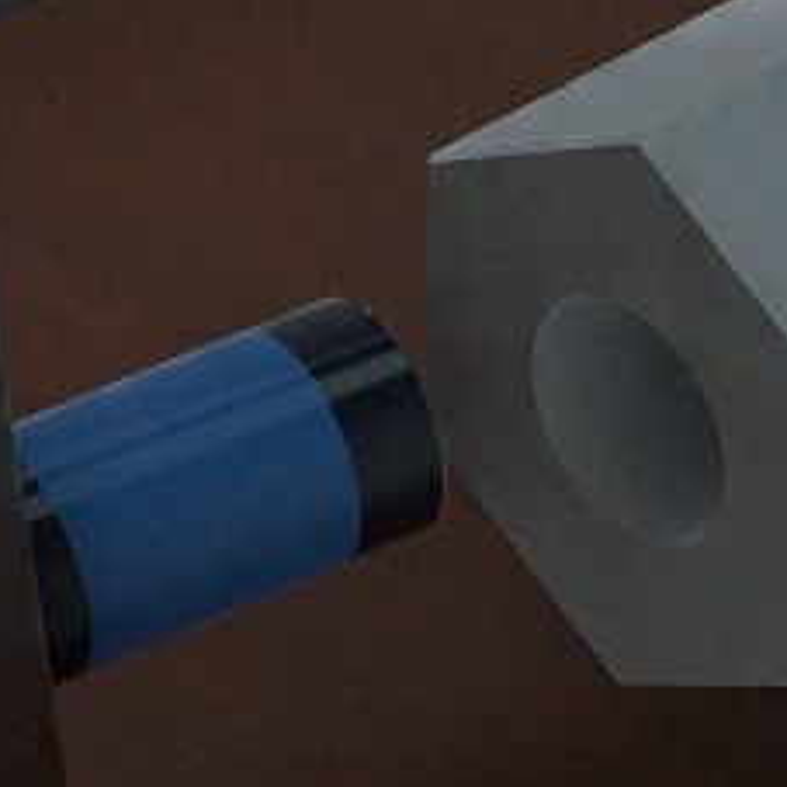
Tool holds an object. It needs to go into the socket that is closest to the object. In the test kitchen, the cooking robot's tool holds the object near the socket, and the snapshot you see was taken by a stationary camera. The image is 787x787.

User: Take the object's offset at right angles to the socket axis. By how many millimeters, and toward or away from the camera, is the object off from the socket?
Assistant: 6.7 mm away from the camera.
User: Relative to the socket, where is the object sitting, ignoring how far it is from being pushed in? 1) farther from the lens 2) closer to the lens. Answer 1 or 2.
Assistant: 1
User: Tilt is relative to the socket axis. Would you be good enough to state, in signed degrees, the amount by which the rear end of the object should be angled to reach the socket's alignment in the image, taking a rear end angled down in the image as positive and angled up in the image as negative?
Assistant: +6°
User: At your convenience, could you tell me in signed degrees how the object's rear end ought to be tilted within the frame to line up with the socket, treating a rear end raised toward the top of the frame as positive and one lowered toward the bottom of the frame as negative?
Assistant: -6°
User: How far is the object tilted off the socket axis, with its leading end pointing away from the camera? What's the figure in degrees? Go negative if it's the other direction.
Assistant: -8
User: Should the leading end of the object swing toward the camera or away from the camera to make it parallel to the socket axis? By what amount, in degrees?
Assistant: away, 8 deg
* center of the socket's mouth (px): (627, 422)
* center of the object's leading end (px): (403, 402)
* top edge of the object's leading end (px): (356, 296)
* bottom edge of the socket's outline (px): (693, 541)
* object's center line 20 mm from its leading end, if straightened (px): (131, 551)
